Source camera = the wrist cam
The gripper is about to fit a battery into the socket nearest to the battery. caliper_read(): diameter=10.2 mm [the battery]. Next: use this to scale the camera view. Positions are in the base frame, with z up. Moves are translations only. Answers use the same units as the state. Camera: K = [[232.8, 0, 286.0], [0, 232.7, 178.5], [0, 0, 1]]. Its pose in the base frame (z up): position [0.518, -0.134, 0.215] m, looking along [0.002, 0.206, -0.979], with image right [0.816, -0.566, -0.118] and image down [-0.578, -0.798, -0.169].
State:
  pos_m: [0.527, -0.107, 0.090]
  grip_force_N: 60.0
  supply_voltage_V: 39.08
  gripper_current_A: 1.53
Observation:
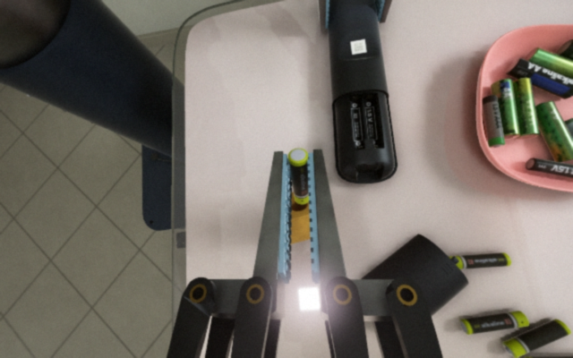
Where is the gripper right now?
[0.527, -0.107, 0.090]
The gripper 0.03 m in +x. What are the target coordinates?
[0.557, -0.107, 0.090]
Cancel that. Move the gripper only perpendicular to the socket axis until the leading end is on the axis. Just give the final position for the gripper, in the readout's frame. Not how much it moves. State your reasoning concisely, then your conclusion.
Now at [0.527, -0.107, 0.090]
Move by [-0.003, 0.002, 0.000]
x: 0.527 - 0.003 = 0.524
y: -0.107 + 0.002 = -0.105
z: 0.090 + 0.000 = 0.090
Answer: [0.524, -0.105, 0.090]
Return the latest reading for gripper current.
1.53 A
